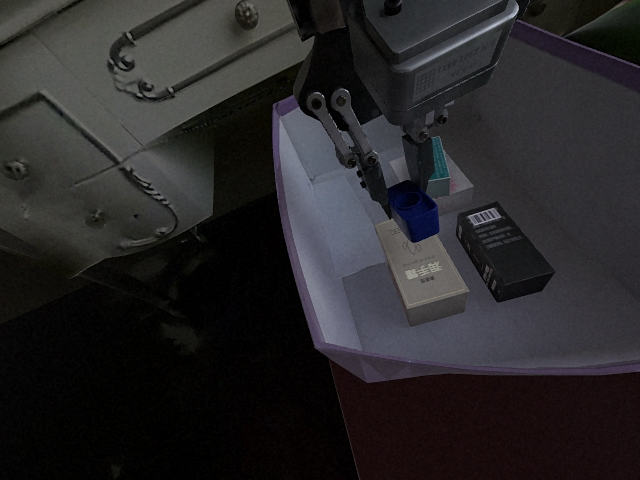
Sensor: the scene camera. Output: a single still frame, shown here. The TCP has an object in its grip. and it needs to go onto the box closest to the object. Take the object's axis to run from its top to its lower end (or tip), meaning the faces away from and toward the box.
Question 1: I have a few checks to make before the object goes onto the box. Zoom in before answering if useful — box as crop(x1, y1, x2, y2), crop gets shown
crop(340, 180, 530, 370)
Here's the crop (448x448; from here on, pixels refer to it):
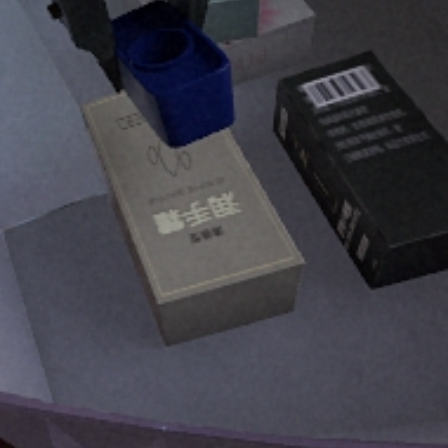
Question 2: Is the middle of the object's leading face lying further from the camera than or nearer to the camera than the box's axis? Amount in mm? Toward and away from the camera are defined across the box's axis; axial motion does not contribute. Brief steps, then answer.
Lower end at [172, 100], box at [176, 171]
Gap along the axis ≈ 38.1 mm
Pushed straight on, it lands at [178, 162]
Its miss has a component of 9.4 px further from the camera
Scale that way ≈ 2.2 px/mm
Offset = 9.4 / 2.2 = 4.3 mm
So: further, 4.3 mm
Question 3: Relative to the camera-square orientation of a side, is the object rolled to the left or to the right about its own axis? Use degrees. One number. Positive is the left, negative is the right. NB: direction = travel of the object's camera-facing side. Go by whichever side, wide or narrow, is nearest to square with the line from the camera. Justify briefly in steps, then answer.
Across its lower end, its midline runs from [140, 115] to [205, 86]
Square to the camera, that would run from [138, 109] to [208, 92]
So it's rolled about 17° to the right
So: -17
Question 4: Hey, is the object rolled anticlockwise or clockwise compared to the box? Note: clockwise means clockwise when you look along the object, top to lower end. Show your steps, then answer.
Across its lower end, its midline runs from [140, 115] to [205, 86]
Matched to the box, that would run from [139, 113] to [207, 88]
So it's rolled about 6° anticlockwise
So: anticlockwise
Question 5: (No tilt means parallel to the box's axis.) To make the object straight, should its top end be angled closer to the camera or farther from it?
It should be angled closer to the camera.
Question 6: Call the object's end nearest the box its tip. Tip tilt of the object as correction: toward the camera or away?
As correction, the tip should be tilted 11° away from the camera.
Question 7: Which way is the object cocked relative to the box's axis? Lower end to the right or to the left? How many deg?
right, 6°
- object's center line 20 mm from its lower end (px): [161, 54]
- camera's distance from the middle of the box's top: 25.7 cm
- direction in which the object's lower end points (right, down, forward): [0.39, 0.70, 0.60]
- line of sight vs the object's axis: 49°
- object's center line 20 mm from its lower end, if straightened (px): [169, 61]
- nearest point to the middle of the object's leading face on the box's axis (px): [170, 111]
